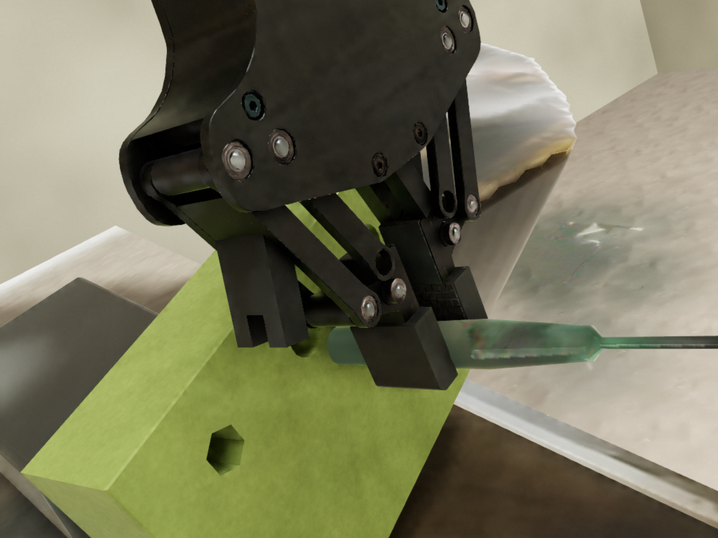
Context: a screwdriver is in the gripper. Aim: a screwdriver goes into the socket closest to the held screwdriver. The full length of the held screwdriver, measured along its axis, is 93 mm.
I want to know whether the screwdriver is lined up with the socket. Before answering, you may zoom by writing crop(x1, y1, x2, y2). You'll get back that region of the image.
crop(260, 280, 360, 380)
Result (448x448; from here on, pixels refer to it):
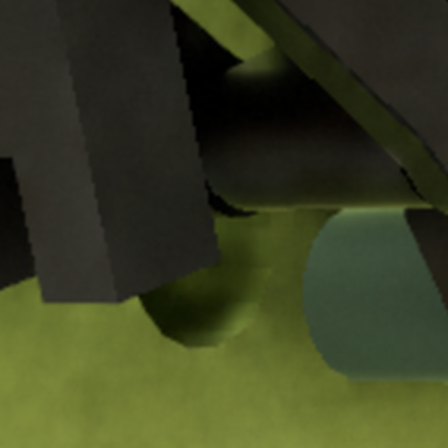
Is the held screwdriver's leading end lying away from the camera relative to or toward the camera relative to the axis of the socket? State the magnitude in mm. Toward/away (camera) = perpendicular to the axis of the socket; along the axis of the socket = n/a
Away, 5.3 mm
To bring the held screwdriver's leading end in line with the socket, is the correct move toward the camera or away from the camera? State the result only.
Toward
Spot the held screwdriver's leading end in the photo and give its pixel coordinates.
[348, 292]
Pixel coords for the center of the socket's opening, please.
[202, 247]
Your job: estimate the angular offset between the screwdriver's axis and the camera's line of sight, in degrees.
48.0 deg
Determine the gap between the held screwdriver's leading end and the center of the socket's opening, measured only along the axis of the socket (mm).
6.4 mm
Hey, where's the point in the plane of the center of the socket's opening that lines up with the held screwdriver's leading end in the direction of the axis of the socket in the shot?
[266, 293]
